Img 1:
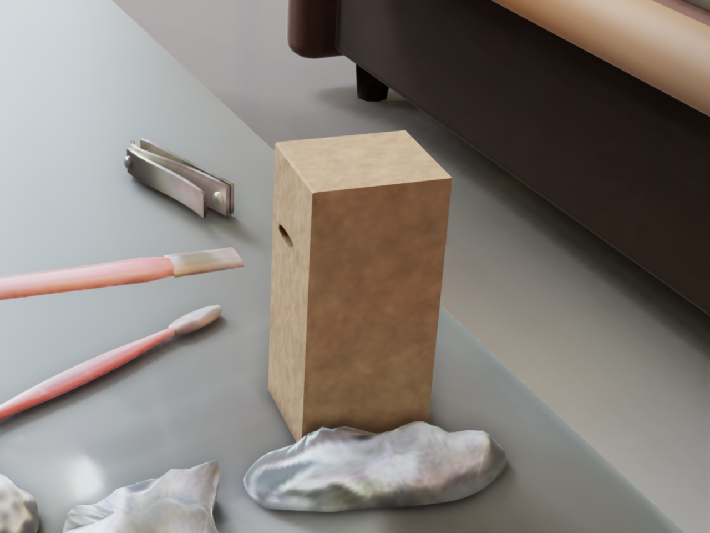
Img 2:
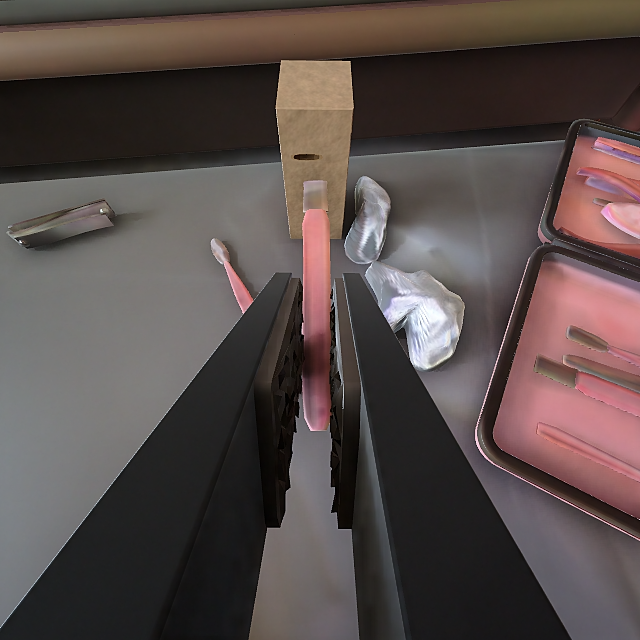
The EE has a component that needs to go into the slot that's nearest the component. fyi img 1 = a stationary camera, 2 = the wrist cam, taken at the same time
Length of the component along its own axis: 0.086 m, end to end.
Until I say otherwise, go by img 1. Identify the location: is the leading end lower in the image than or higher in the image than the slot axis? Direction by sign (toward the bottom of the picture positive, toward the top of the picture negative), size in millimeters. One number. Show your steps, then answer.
Leading end at (238, 257), slot at (285, 236)
Gap along the axis ≈ 11.4 mm
Pushed straight in, it lands at (290, 250)
Its miss has a component of 14.7 px toward the bottom of the picture
Scale that way ≈ 4.74 px/mm
Offset = 14.7 / 4.74 = 3.1 mm
Final answer: 3.1
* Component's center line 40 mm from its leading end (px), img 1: (43, 282)
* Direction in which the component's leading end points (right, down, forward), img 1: [0.93, -0.13, 0.34]
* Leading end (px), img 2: (315, 182)
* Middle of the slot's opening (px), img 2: (306, 157)
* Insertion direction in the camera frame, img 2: [0.01, -0.89, 0.46]
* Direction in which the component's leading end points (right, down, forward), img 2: [-0.02, -0.89, 0.46]
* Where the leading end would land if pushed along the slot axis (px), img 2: (315, 161)
